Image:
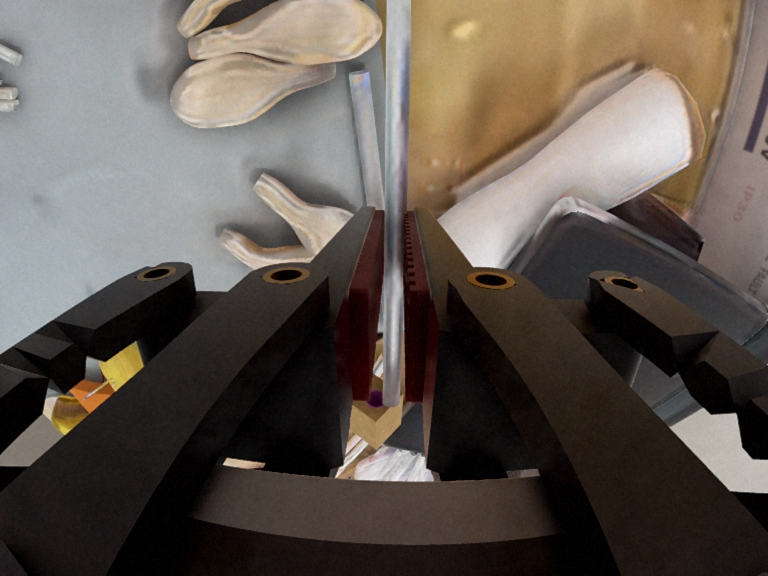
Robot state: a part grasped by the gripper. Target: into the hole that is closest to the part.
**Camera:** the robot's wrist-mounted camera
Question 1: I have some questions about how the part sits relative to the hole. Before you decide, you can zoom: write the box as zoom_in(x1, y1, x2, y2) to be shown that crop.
zoom_in(340, 320, 470, 450)
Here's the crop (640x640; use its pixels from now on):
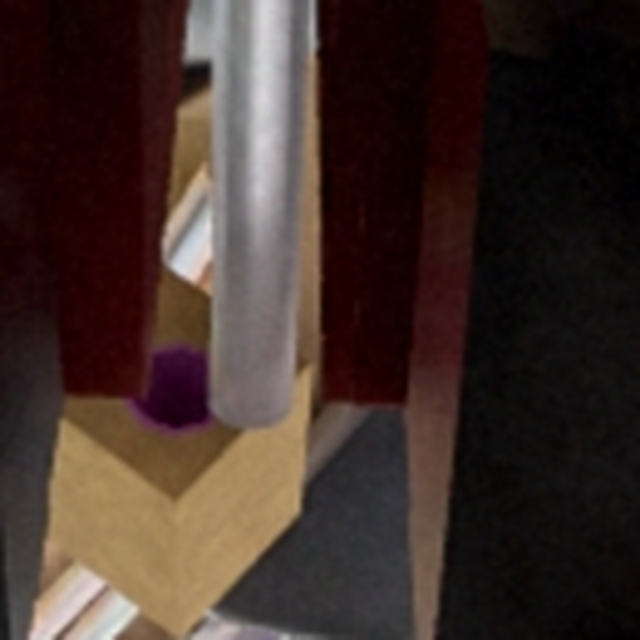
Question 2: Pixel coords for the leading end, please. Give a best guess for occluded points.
(252, 402)
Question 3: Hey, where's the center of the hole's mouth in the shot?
(176, 388)
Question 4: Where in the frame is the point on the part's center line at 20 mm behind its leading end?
(257, 215)
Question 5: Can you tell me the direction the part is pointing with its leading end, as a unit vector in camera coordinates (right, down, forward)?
[-0.01, 0.89, 0.45]
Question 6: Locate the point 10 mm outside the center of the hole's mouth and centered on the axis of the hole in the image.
(175, 326)
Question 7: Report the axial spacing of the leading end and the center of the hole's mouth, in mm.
6.7
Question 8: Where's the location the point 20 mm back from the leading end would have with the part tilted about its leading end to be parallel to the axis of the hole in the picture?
(257, 266)
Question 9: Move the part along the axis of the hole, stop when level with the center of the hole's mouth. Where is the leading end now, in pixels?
(250, 442)
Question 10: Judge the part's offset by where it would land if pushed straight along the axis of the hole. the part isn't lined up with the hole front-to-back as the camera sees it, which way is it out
forward, toward the camera
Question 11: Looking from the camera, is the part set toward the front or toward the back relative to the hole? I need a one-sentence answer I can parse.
It is set toward the front.
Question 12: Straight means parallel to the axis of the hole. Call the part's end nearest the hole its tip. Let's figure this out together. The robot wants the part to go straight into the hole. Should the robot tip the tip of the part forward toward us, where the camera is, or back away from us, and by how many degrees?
Back away from us, 15 degrees.
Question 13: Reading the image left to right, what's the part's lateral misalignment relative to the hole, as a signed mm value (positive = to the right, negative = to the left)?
+6.4 mm
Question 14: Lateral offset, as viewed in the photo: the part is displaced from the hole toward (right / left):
Right
